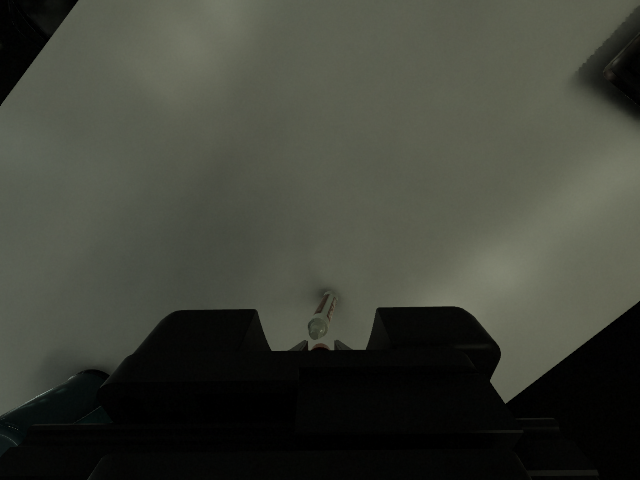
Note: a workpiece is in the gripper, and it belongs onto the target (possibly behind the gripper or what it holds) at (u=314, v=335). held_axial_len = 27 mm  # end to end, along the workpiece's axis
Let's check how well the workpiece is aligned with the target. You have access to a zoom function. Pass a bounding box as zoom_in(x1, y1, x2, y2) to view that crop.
zoom_in(280, 310, 380, 410)
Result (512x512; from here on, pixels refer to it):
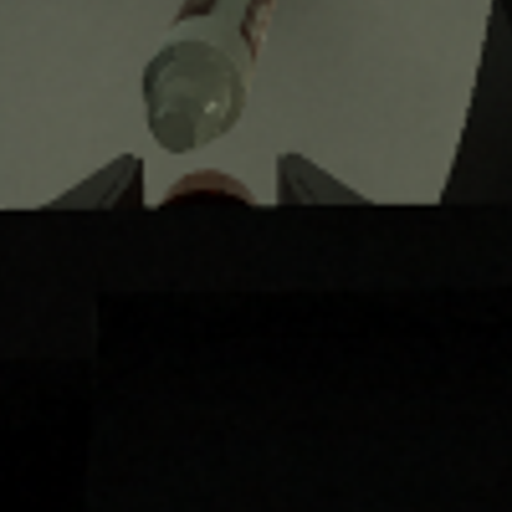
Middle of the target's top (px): [175, 133]
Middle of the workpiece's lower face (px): [211, 228]
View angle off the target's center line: 25°
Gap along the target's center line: 18.6 mm
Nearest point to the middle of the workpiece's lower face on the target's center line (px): [154, 193]
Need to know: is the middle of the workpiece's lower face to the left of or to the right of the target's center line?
Right
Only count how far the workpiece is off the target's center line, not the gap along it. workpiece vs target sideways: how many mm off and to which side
8.5 mm, right
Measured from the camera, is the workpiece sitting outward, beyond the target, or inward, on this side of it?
Outward
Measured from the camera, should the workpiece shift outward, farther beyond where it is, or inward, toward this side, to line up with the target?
Inward
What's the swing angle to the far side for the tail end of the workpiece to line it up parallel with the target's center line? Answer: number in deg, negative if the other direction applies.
14
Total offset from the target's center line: 8.8 mm
